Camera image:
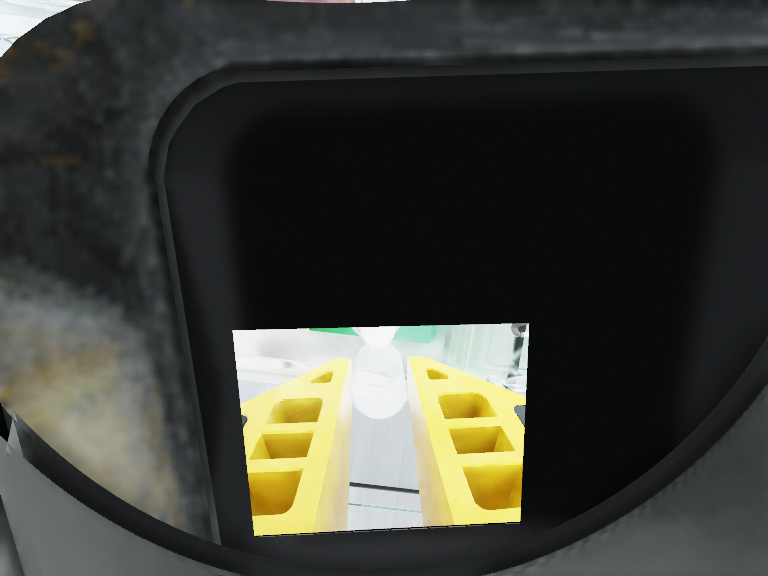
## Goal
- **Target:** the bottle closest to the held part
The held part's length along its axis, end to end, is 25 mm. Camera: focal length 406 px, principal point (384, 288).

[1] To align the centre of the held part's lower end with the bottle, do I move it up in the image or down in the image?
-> Up

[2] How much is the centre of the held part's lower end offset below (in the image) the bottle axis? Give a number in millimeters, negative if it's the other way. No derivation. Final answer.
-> 7.8

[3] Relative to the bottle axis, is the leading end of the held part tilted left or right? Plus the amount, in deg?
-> Right, 0.1°
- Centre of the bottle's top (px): (377, 332)
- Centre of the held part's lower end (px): (378, 364)
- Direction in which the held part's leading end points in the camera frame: [-0.02, -0.16, 0.99]

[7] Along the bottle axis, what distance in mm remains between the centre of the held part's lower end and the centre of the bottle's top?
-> Hard to tell from nearly end-on: probably 5 to 21 mm. A side view would help.
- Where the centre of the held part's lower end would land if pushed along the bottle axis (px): (377, 352)
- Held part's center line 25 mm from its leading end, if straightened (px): (379, 391)
